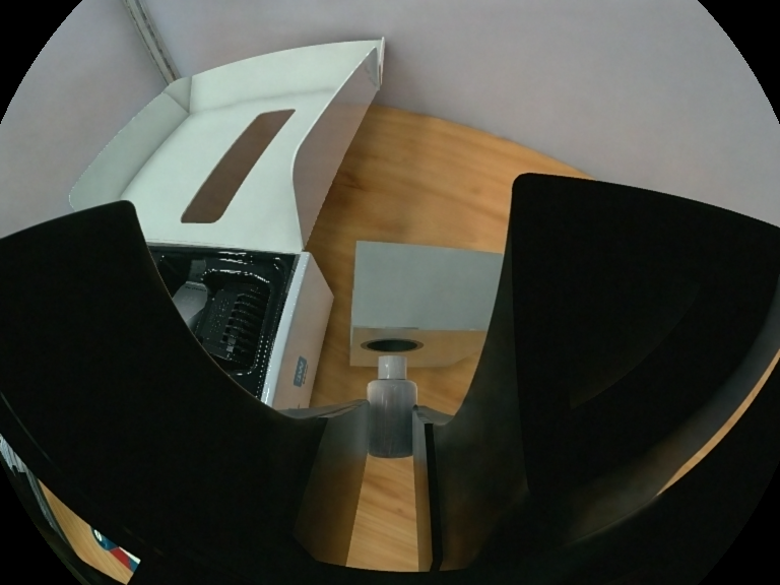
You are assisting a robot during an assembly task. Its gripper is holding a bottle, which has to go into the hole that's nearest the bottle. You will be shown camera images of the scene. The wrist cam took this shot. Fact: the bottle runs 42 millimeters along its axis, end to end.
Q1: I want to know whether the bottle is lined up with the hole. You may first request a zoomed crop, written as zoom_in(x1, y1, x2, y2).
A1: zoom_in(320, 310, 490, 480)
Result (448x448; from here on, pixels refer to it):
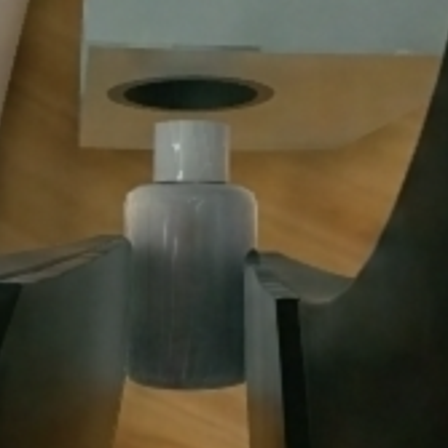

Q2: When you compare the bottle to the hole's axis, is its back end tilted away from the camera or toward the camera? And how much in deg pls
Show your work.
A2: If it were straight, the bottle would be seen about 79° from end-on
It's seen about 83° from end-on
Its back end leans 83 - 79 = 4° away from the camera, so its leading end points toward the camera
Final answer: Away, 4°

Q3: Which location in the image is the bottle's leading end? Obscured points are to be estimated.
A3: [191, 124]

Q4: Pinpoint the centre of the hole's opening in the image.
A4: [190, 96]

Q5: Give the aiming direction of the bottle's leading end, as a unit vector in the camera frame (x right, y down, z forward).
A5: [0.01, -0.94, 0.34]

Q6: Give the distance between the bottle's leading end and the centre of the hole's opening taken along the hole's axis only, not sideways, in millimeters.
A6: 5.7 mm

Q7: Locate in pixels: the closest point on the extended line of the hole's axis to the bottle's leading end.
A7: [191, 129]

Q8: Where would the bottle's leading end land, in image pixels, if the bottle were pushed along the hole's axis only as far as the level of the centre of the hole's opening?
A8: [191, 90]
